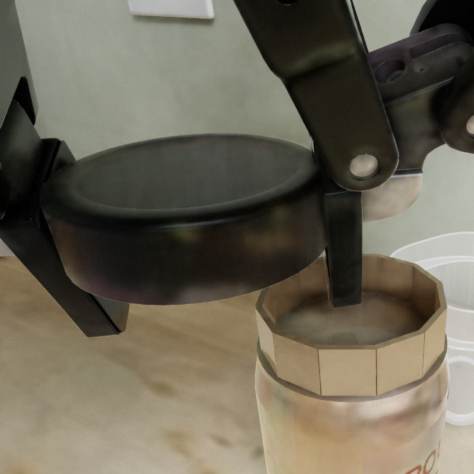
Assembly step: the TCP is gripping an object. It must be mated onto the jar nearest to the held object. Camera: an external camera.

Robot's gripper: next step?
Move the object 28.3 mm right. Then guide it straight on.
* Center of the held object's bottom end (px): (206, 241)
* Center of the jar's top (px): (352, 294)
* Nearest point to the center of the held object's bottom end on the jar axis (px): (350, 229)
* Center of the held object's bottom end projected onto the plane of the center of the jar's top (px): (219, 309)
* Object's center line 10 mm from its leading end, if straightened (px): (197, 191)
